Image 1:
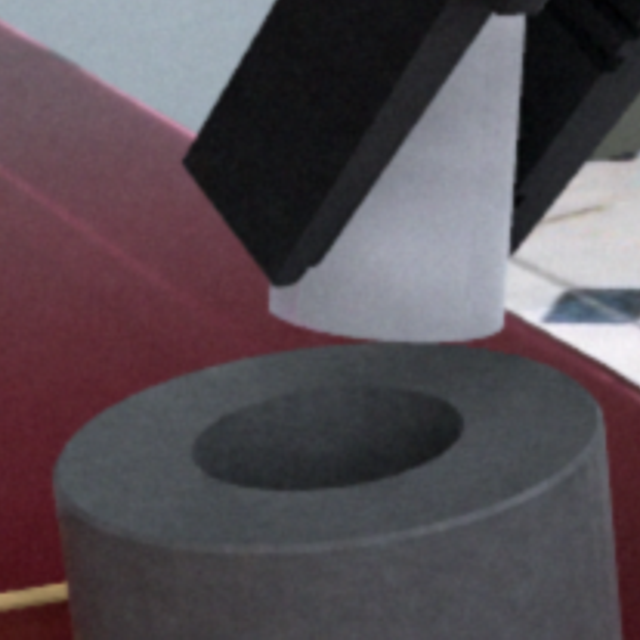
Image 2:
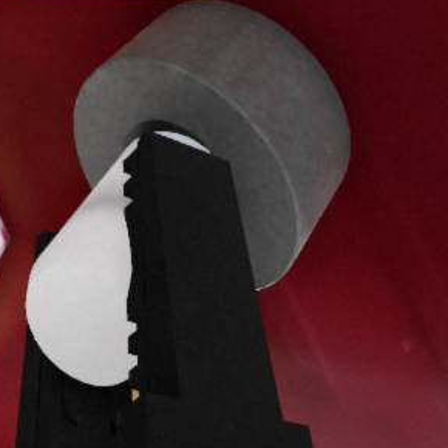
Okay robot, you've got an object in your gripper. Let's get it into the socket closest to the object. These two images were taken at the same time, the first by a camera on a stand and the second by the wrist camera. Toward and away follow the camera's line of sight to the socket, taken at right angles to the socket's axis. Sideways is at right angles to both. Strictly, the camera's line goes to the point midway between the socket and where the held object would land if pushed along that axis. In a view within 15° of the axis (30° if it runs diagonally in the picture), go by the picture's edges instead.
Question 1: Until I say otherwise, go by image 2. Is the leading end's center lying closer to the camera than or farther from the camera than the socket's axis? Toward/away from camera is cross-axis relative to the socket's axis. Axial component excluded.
closer
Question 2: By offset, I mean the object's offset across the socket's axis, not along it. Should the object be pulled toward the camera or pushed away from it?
pushed
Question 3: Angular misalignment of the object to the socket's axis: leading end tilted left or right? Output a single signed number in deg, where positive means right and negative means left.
-3.9
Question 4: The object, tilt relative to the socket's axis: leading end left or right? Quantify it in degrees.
left, 3.9 deg
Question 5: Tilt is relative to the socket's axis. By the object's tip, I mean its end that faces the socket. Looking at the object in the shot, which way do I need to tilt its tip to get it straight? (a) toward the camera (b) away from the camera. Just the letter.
a
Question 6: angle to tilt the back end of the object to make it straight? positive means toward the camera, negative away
-12.0°
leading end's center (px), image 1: (386, 315)
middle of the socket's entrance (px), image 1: (327, 436)
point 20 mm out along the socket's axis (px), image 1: (305, 233)
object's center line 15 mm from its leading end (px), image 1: (399, 158)
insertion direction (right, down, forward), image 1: [0.09, 0.95, 0.30]
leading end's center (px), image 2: (174, 191)
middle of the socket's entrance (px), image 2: (176, 179)
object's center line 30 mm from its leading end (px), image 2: (90, 314)
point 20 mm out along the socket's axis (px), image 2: (113, 253)
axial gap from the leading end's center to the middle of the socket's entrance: 9 mm
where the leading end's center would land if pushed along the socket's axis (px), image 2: (201, 159)
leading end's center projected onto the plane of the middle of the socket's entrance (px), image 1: (395, 404)
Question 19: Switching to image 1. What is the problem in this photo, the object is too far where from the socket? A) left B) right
B
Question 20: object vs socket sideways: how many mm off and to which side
7 mm, right
